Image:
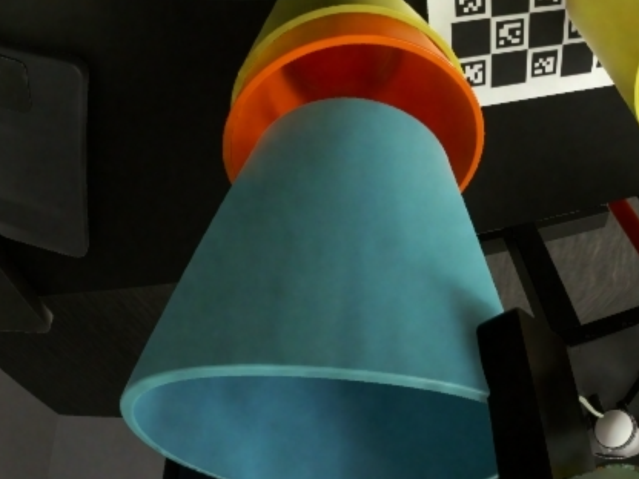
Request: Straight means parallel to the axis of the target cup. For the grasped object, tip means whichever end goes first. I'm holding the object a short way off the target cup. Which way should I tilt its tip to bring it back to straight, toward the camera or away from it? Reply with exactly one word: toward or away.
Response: toward
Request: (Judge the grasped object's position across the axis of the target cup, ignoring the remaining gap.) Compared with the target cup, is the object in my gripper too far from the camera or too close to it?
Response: It's too far from the camera.
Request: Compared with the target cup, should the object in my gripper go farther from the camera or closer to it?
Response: It should go closer to the camera.
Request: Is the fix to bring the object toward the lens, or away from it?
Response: Toward the lens, 4 mm.
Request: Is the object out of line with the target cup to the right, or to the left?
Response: left
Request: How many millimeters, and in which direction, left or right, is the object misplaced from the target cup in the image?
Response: 3 mm, left
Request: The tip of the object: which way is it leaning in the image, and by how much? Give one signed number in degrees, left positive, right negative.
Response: -8°
